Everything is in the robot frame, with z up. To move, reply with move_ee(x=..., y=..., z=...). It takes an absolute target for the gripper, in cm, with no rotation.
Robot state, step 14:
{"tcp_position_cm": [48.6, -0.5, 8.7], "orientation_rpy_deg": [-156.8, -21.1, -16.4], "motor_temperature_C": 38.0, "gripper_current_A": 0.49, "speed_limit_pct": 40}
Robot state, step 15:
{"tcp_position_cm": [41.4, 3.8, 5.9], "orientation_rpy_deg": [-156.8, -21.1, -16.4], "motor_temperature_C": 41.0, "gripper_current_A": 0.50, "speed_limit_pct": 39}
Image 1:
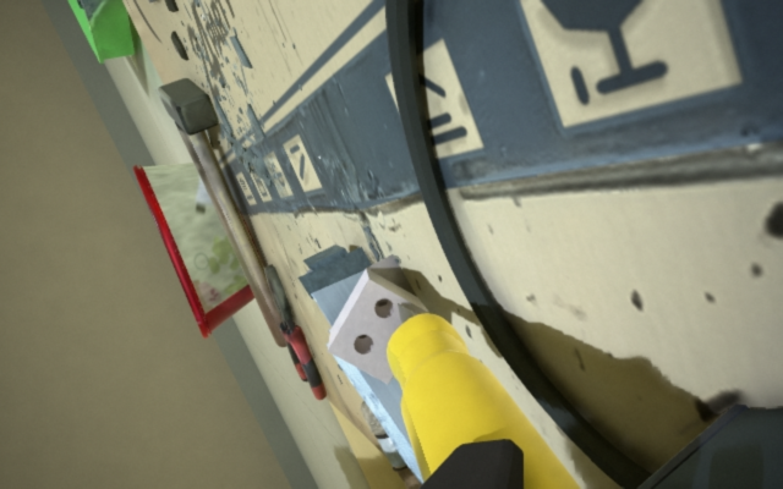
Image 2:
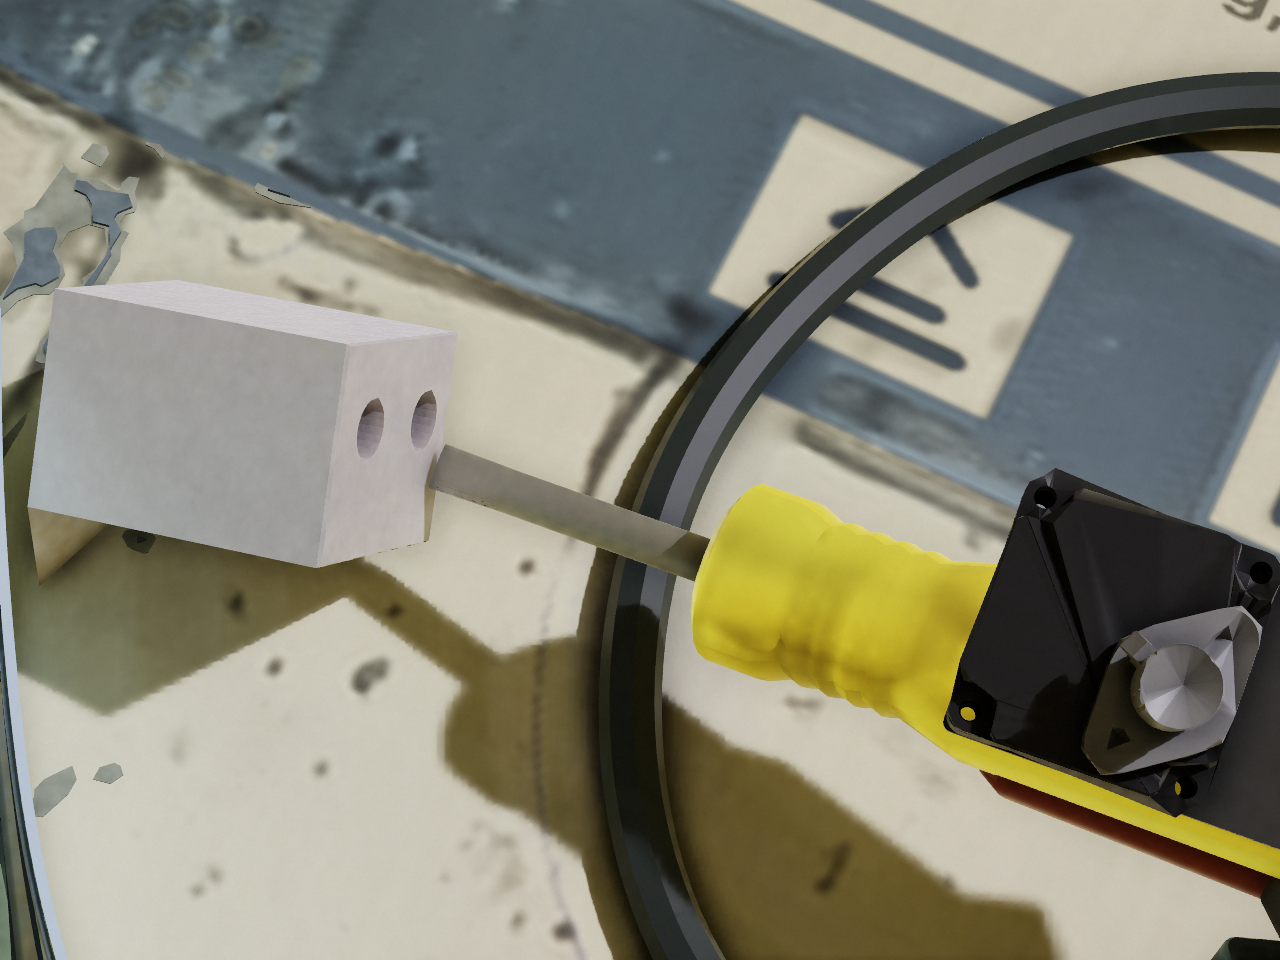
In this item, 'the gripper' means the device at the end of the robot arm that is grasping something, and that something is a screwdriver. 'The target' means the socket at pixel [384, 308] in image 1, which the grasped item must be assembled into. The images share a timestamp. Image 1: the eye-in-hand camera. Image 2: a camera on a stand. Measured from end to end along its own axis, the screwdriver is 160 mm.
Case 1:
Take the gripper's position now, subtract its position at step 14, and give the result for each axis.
[-7.2, 4.3, -2.8]
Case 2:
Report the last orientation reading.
[-156.8, -21.1, -16.4]
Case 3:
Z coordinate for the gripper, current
5.9 cm
